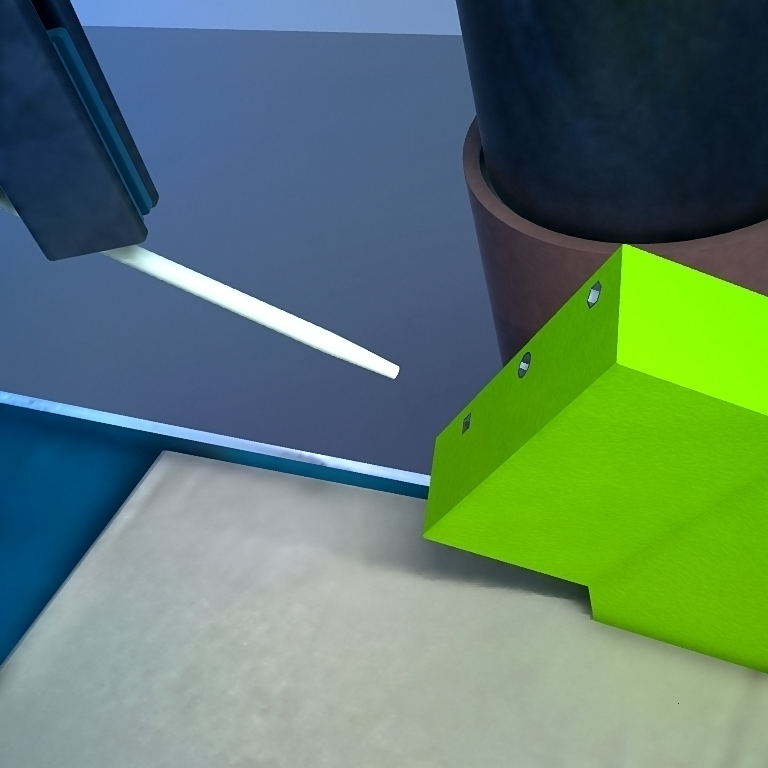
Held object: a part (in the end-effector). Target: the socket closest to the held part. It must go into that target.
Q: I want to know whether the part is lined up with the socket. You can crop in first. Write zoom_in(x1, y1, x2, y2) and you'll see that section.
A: zoom_in(230, 290, 540, 600)
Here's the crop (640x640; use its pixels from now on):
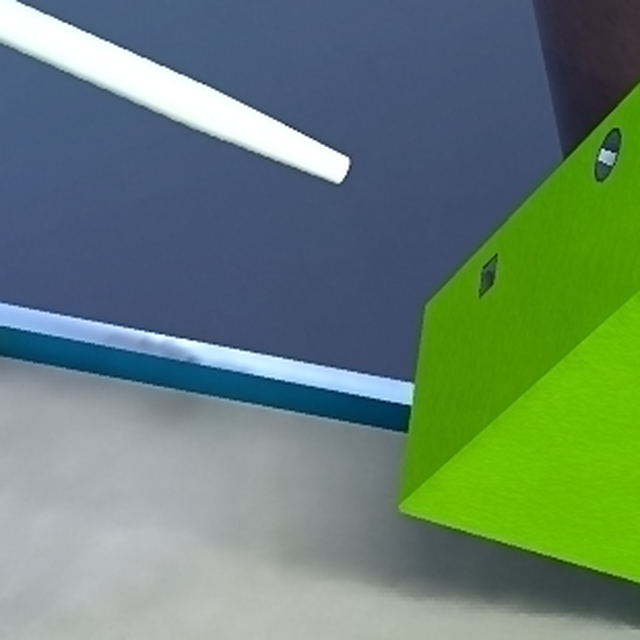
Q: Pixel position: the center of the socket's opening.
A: x=607, y=155
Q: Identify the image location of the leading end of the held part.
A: x=345, y=172
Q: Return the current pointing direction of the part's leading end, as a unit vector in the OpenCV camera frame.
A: [0.87, 0.38, 0.30]
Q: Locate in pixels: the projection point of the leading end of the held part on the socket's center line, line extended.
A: x=383, y=79
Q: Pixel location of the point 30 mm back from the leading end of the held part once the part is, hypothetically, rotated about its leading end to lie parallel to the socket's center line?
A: x=92, y=89
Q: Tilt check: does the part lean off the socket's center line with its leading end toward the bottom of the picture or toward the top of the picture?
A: down
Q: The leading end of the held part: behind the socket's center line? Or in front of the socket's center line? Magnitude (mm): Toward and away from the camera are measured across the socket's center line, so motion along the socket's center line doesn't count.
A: behind, 2.9 mm
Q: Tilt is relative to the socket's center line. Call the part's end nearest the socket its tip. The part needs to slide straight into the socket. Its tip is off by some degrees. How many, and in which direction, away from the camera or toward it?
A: 4 degrees, away from the camera.
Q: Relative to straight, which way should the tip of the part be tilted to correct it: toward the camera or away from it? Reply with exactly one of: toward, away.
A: toward
